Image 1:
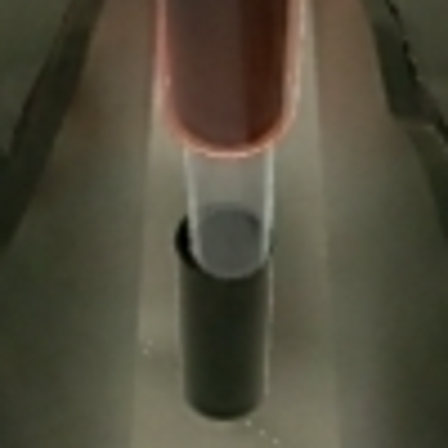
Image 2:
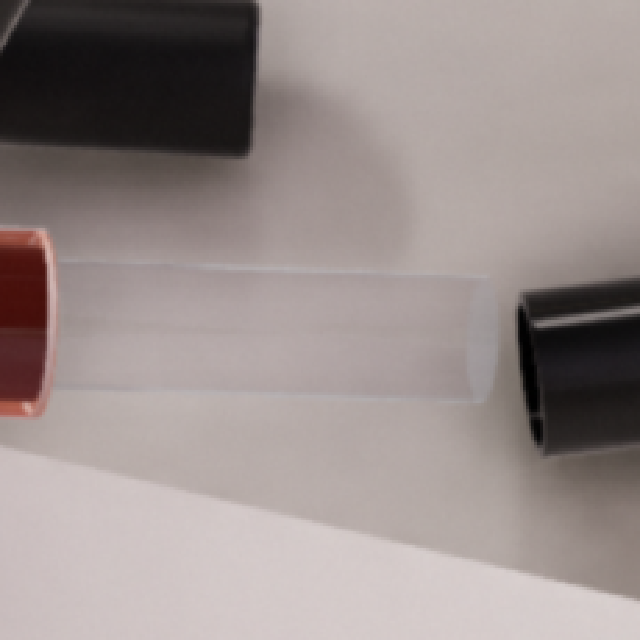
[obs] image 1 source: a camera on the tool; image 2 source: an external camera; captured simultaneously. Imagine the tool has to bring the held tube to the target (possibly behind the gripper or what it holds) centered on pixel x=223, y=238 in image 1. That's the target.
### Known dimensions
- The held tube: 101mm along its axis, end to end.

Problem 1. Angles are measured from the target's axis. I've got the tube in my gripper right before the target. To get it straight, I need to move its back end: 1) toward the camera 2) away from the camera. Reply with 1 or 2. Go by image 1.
2

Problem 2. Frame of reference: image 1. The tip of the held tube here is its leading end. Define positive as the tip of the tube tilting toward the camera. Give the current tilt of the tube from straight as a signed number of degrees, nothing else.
-13

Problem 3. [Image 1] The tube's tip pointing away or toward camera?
away

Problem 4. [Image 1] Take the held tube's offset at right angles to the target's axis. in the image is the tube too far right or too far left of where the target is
too far right

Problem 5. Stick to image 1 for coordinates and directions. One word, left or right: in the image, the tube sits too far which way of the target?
right

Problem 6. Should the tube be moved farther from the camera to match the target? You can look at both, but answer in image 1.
Yes

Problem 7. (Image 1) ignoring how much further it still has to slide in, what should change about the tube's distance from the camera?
make it farther
